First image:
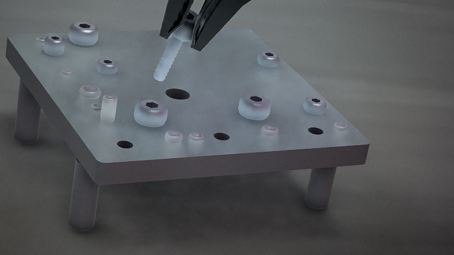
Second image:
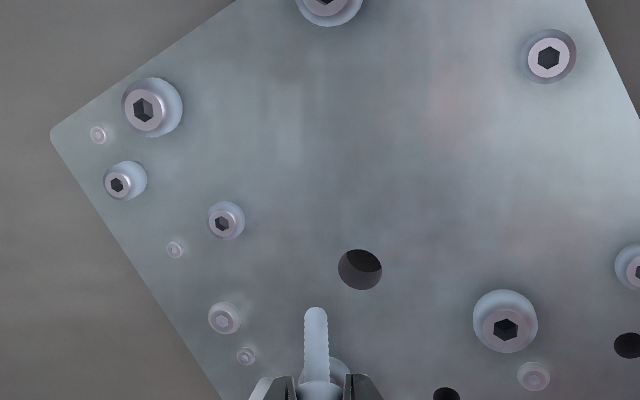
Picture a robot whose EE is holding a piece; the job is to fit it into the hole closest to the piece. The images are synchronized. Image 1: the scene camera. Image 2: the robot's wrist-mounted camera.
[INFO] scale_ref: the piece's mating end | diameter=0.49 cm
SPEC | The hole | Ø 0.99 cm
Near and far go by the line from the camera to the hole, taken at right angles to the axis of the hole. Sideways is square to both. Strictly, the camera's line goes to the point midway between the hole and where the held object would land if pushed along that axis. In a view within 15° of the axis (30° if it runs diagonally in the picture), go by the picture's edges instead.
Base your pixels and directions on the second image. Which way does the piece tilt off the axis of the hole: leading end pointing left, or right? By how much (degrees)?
Left, 17.8 deg

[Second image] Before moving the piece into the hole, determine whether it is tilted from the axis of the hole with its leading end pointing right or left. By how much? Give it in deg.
Left, 17.8 deg

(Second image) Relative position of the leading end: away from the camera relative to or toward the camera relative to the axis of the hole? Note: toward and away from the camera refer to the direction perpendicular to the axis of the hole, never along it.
Away

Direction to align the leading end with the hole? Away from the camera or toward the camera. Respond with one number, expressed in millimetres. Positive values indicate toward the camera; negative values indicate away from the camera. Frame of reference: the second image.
9.7

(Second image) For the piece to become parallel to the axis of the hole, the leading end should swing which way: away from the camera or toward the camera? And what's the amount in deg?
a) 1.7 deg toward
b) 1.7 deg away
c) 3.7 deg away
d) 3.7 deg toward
c

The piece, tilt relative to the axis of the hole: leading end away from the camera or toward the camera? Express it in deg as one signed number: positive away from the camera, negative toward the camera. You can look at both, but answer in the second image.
-3.7
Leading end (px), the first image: (158, 77)
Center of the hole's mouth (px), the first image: (177, 94)
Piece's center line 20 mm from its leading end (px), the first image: (177, 38)
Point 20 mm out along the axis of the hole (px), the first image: (184, 48)
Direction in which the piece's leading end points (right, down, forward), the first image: [-0.39, 0.72, 0.57]
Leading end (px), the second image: (315, 314)
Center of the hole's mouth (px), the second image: (359, 269)
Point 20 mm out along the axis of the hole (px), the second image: (340, 315)
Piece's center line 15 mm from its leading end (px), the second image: (316, 367)
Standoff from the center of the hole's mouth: 8.9 mm
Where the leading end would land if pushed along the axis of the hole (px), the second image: (325, 295)
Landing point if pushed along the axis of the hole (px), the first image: (155, 98)

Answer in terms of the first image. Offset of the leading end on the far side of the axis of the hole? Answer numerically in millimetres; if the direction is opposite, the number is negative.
-6.7

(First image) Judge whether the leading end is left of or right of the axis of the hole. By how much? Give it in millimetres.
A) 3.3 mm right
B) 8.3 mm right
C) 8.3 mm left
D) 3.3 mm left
C

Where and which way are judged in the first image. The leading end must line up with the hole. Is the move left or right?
Right
